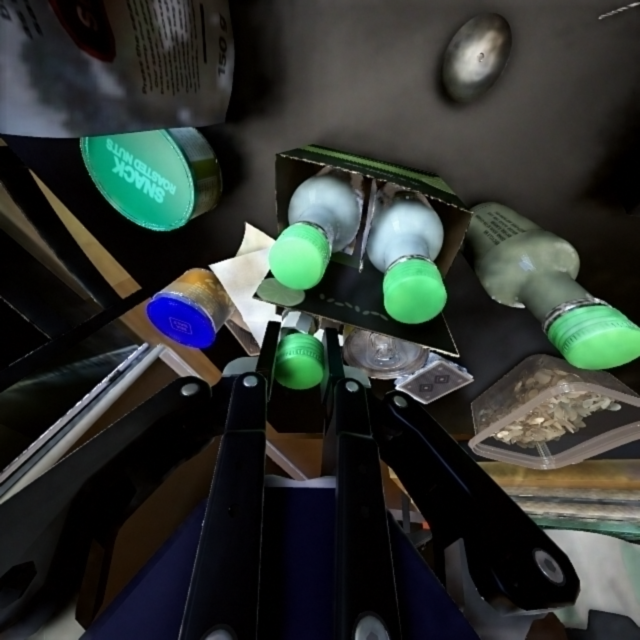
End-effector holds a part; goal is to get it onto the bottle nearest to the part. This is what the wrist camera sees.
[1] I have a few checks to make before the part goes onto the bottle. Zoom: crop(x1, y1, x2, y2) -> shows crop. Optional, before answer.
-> crop(260, 290, 360, 390)
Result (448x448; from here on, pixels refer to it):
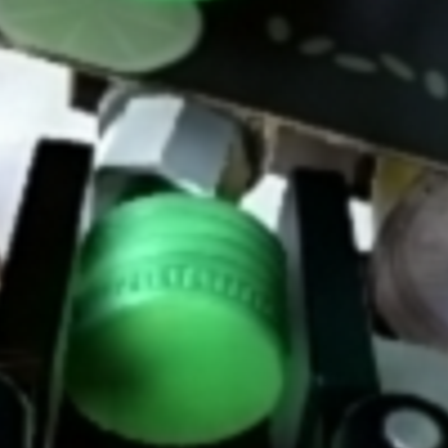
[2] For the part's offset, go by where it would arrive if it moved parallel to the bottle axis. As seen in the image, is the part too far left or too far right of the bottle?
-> Too far right
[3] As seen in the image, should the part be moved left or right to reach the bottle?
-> Left
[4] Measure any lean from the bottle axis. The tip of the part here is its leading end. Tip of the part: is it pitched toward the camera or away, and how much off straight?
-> Away, 6°
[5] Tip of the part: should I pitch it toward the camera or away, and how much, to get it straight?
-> Toward, 6°
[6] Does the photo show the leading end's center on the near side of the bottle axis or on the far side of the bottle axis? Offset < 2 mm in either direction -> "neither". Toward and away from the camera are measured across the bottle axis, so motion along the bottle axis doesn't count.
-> near side
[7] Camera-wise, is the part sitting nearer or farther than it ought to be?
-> nearer
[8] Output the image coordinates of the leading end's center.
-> (182,266)
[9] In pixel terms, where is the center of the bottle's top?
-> (150,220)
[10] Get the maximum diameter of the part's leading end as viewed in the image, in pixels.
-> 213 px
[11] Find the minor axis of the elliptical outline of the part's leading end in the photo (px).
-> 152 px
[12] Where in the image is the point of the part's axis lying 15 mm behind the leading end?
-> (177,364)
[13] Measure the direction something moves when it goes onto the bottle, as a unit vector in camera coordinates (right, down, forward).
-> [0.20, -0.62, 0.76]
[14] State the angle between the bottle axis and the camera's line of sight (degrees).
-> 47°
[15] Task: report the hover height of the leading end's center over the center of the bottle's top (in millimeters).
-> 8.4 mm
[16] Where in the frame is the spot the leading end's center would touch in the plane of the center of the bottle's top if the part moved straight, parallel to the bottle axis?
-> (199,218)
